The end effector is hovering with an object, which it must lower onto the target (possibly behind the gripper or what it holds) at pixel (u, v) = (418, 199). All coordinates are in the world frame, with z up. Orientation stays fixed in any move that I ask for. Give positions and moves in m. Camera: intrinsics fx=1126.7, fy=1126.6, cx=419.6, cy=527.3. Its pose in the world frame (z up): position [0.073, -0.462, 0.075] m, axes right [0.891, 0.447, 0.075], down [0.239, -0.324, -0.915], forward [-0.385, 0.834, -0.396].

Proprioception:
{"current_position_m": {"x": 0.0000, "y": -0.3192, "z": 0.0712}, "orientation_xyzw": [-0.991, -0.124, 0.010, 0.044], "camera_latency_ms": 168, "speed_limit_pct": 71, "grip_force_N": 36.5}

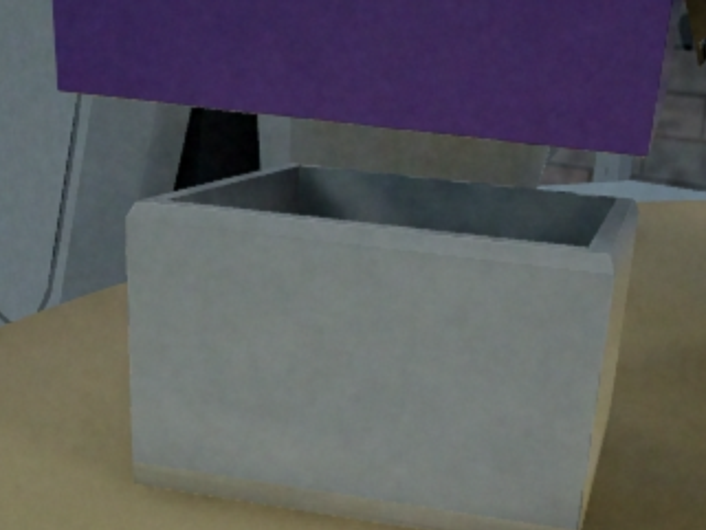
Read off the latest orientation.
[-0.991, -0.124, 0.010, 0.044]
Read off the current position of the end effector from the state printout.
{"x": 0.0000, "y": -0.3192, "z": 0.0712}
